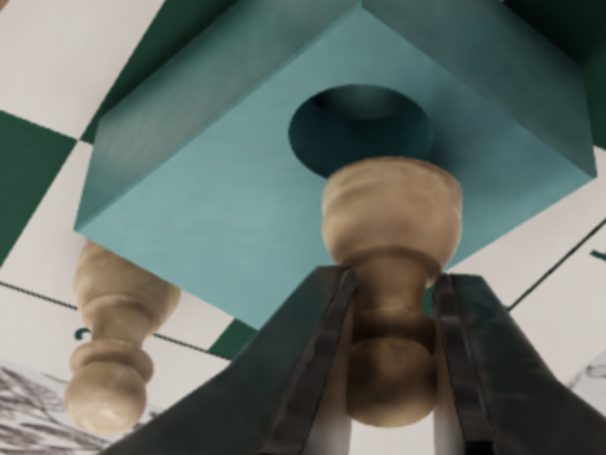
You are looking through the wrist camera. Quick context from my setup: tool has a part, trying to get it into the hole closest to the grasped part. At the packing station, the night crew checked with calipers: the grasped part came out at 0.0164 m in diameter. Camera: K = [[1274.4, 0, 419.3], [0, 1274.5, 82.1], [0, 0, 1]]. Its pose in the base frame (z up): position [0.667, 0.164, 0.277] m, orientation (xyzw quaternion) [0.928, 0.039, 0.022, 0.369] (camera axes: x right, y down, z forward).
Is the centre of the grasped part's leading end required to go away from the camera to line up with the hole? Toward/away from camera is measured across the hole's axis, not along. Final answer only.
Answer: No
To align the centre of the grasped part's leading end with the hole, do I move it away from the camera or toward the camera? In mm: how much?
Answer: 4 mm toward
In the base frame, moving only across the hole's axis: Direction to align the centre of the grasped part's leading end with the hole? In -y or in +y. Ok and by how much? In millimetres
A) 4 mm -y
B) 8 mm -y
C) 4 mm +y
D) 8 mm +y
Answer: C
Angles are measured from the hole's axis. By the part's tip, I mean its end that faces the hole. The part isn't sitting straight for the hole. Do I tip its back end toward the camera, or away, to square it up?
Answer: Toward
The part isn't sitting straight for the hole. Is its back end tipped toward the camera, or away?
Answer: Away
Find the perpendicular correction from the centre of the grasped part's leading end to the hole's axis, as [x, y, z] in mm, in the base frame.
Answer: [-4.1, 3.8, 0.0]
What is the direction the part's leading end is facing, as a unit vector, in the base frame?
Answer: [0.01, 0.17, -0.99]
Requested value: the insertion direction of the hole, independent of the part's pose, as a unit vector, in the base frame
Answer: [0.00, 0.00, -1.00]
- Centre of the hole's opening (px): (360, 136)
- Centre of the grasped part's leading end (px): (392, 193)
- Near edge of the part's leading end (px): (393, 154)
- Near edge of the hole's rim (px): (361, 83)
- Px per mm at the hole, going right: 8.4
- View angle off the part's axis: 58°
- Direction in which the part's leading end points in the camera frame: [0.01, -0.80, 0.60]
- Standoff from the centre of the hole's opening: 5 mm
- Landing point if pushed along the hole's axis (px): (392, 160)
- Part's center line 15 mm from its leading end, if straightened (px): (392, 296)
